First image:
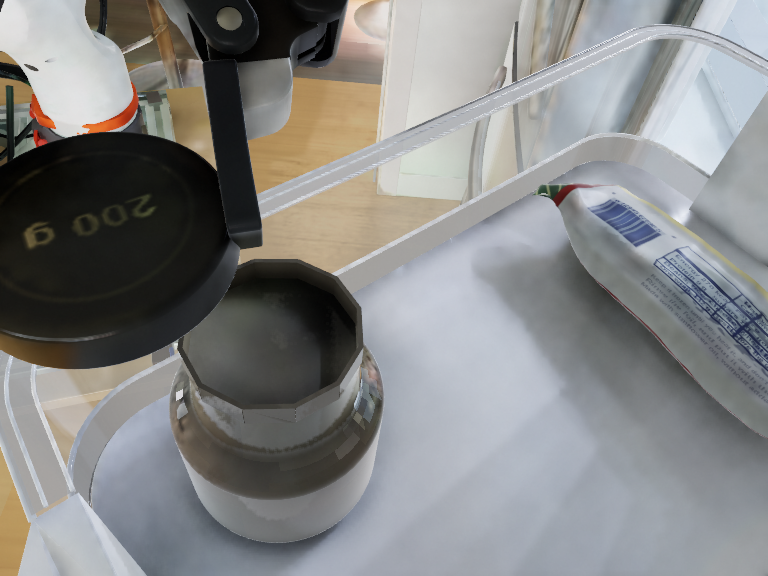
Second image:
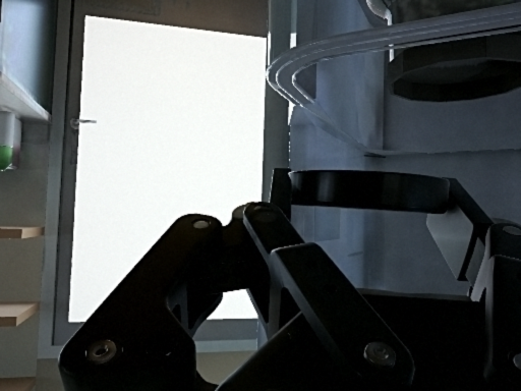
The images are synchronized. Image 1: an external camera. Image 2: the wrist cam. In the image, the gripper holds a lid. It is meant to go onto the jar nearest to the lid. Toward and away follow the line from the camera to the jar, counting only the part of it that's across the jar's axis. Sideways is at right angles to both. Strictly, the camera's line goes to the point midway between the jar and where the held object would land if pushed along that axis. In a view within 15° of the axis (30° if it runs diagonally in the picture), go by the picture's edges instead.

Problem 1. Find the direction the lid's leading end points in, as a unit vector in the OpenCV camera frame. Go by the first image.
[-0.06, 0.58, 0.81]
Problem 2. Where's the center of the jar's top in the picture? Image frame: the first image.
(272, 327)
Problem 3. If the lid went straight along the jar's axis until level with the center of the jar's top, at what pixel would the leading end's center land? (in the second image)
(367, 81)
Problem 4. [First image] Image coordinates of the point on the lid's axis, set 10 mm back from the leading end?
(94, 226)
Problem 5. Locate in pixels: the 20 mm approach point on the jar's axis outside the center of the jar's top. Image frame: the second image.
(457, 136)
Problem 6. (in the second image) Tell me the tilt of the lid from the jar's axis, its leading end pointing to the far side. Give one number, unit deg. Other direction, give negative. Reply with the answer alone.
-1
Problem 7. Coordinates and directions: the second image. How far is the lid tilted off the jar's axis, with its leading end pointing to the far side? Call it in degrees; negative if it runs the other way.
-1
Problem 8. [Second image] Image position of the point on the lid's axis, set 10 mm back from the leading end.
(363, 204)
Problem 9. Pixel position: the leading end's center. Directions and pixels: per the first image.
(108, 255)
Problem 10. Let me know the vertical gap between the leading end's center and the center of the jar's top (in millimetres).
37.1
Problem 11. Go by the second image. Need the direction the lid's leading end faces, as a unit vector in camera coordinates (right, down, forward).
[0.06, -1.00, 0.02]
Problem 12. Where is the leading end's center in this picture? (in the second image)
(364, 177)
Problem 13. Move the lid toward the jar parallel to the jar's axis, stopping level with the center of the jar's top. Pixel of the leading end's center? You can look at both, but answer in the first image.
(144, 343)
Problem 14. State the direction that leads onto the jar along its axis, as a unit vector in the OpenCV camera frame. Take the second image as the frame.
[0.04, -1.00, 0.05]
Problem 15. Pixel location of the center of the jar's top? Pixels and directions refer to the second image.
(458, 84)
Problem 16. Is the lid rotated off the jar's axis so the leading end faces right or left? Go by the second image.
right
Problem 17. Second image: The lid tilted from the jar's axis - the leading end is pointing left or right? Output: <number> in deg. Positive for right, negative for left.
2
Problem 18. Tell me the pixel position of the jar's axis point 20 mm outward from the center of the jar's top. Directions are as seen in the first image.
(267, 283)
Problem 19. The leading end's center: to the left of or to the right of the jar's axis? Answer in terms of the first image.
left
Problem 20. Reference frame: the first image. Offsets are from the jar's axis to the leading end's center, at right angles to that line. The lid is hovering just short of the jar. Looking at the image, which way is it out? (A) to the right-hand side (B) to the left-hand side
B
